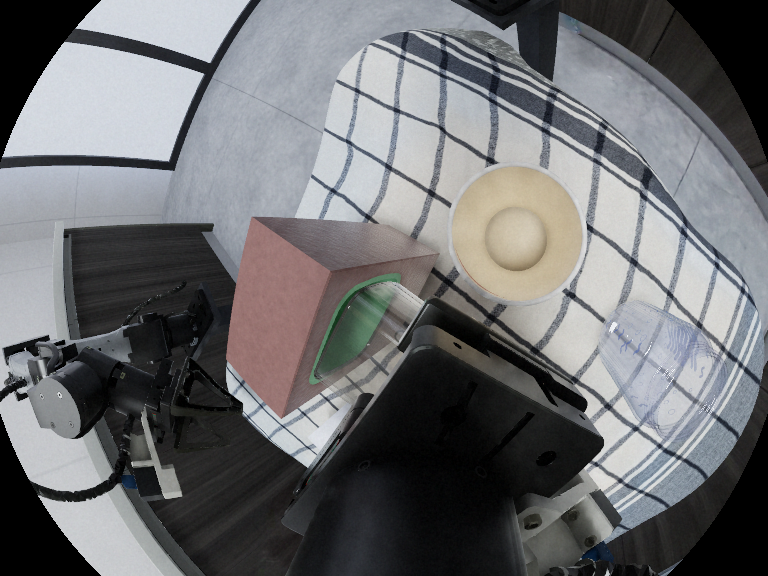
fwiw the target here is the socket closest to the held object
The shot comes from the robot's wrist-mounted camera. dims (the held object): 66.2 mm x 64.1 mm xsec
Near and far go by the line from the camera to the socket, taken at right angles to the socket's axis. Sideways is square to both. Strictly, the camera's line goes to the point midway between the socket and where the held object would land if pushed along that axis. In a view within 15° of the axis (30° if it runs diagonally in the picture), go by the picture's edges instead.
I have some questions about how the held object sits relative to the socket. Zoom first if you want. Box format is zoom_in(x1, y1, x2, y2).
zoom_in(260, 220, 480, 440)
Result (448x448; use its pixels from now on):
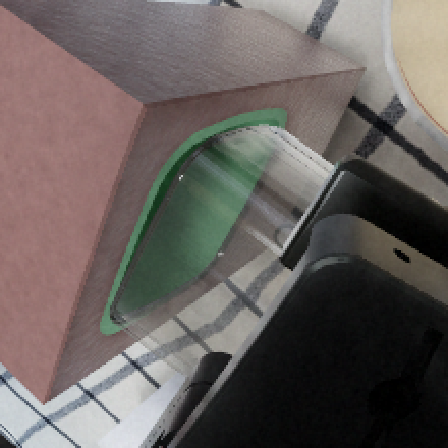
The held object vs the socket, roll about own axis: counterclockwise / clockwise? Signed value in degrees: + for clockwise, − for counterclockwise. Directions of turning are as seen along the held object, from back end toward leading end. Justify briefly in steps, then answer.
Across its leading end, its midline runs from (157, 302) to (254, 124)
Matched to the socket, that would run from (164, 298) to (248, 126)
So it's rolled about 7° clockwise
Answer: 7
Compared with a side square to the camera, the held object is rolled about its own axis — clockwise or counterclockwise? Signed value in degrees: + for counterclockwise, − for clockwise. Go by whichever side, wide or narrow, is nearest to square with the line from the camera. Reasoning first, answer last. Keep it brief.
Across its leading end, its midline runs from (157, 302) to (254, 124)
Square to the camera, that would run from (134, 309) to (268, 132)
So it's rolled about 26° counterclockwise
Answer: 26
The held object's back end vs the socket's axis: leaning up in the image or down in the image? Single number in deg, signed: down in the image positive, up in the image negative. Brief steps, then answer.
Leading end at (202, 221)
20 mm back along its center line: (255, 261)
If it were straight, that would be at (256, 260)
The difference has a component of 1.3 px down in the image
At about 3.51 px/mm, that's 1.3 / 3.51 = 0.4 mm
Its back end leans asin(0.4 / 20) = 1° that way, so its leading end points up in the image
Answer: 1
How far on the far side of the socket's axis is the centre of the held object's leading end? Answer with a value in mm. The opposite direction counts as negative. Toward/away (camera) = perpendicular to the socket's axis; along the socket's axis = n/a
-7.3
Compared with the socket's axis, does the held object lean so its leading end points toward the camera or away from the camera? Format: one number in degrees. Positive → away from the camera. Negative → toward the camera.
0
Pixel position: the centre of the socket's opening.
(199, 219)
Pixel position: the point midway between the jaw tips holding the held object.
(340, 304)
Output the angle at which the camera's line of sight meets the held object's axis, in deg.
72 degrees
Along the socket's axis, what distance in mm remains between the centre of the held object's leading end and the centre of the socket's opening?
3.2 mm
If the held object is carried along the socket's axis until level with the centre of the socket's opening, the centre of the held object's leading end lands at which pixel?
(193, 215)
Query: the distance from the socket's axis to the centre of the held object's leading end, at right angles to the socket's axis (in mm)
7.3 mm
